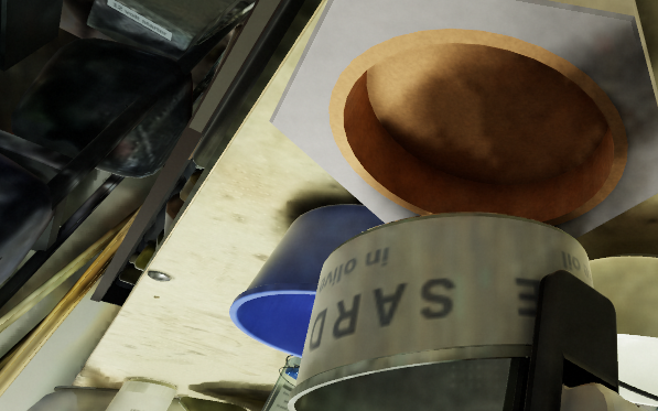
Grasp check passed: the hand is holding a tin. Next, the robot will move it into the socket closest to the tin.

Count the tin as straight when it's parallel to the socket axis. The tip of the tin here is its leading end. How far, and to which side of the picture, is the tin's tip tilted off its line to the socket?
10° to the left
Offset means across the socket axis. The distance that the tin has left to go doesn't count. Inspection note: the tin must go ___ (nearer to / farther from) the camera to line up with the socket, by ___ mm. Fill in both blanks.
Nearer to, 29.6 mm
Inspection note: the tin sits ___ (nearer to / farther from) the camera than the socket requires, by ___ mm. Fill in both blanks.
Farther from, 29.6 mm
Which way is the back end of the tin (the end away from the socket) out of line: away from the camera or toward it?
Away from the camera
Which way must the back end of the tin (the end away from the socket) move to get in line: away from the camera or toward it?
Toward it
